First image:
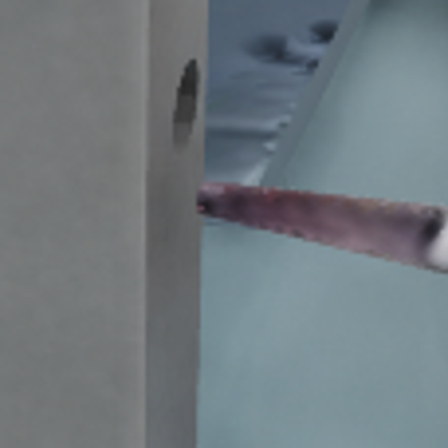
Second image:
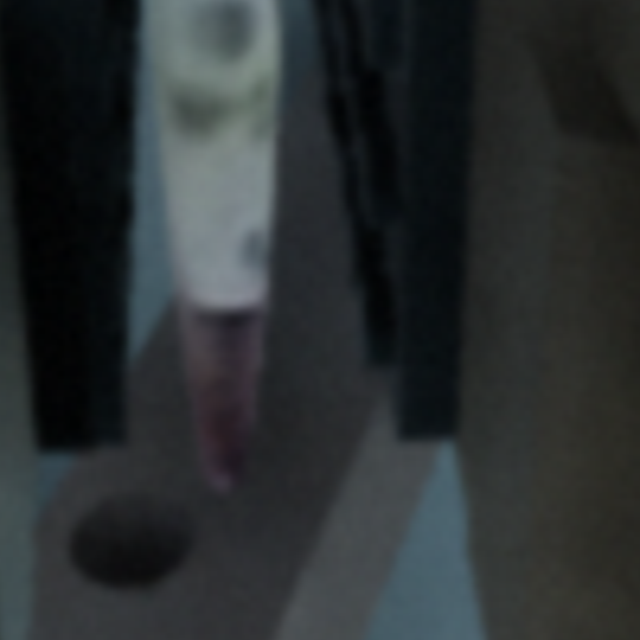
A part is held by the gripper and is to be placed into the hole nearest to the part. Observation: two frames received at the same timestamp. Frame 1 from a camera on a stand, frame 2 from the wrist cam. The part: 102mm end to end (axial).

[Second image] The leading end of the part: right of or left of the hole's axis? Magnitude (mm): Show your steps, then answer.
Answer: Leading end at [224, 473], hole at [132, 538]
Gap along the axis ≈ 3.5 mm
Pushed straight in, it lands at [229, 500]
Its miss has a component of 103.2 px right
Scale that way ≈ 11.3 px/mm
Offset = 103.2 / 11.3 = 9.1 mm
Final answer: right, 9.1 mm

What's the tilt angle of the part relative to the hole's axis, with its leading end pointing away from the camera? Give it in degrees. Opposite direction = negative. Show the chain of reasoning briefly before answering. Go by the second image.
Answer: Leading end at [224, 473]
50 mm back along its center line: [216, 59]
If it were straight, that would be at [135, 10]
The difference has a component of 56.8 px closer to the camera
At about 7.98 px/mm, that's 56.8 / 7.98 = 7.1 mm
Its rear end leans asin(7.1 / 50) = 8° that way, so its leading end points farther from the camera
Final answer: 8

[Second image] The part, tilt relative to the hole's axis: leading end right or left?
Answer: left
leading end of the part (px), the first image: [203, 197]
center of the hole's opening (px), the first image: [185, 109]
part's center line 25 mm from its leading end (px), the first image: [434, 237]
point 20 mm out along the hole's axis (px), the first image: [375, 138]
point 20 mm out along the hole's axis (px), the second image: [93, 378]
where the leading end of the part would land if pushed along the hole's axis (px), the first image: [169, 192]
